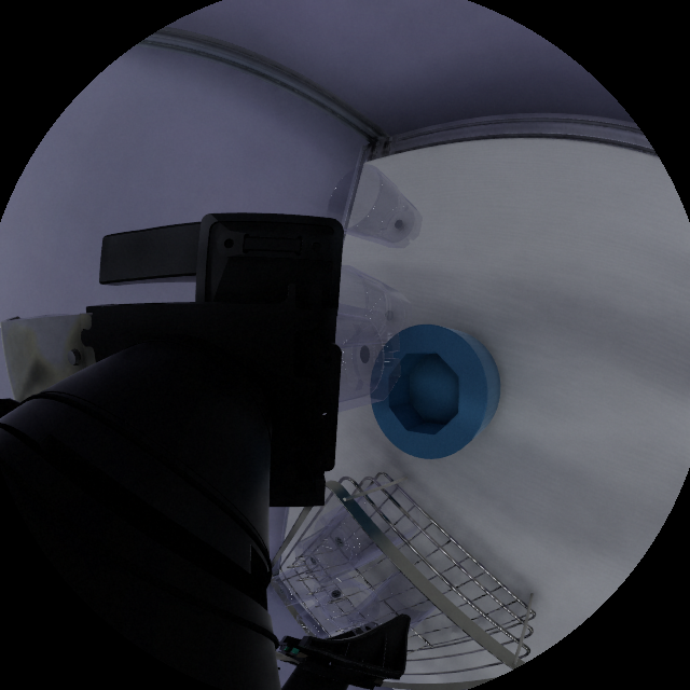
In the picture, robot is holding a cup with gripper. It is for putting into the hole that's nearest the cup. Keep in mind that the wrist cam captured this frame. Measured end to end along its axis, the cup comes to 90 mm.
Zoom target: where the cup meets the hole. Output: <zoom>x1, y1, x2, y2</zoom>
<zoom>280, 240, 570, 530</zoom>
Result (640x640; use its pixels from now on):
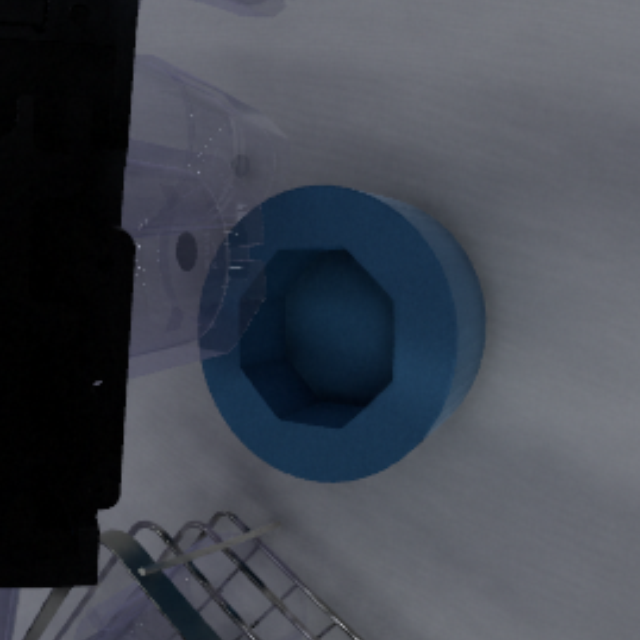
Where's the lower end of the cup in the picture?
(204, 256)
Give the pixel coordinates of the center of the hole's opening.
(310, 337)
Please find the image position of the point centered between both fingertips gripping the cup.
(20, 240)
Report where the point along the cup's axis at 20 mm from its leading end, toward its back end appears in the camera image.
(151, 257)
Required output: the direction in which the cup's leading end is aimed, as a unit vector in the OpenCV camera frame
[0.89, 0.00, 0.46]
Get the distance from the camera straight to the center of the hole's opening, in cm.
23.0 cm
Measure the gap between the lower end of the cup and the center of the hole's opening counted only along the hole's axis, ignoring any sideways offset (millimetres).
58.7 mm
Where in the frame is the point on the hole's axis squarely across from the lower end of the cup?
(219, 357)
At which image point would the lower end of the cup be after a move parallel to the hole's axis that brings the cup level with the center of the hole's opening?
(297, 257)
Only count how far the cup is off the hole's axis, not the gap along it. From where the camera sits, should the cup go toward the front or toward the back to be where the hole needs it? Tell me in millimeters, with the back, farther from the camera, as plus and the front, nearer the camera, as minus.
-2.6 mm
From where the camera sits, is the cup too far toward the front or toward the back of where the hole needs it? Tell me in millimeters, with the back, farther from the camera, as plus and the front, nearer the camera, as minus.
+2.6 mm
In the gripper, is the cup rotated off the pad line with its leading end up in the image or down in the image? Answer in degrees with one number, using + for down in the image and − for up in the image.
1.7
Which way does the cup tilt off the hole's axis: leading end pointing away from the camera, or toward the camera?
Toward
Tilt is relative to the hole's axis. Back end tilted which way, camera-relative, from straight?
Away from the camera.
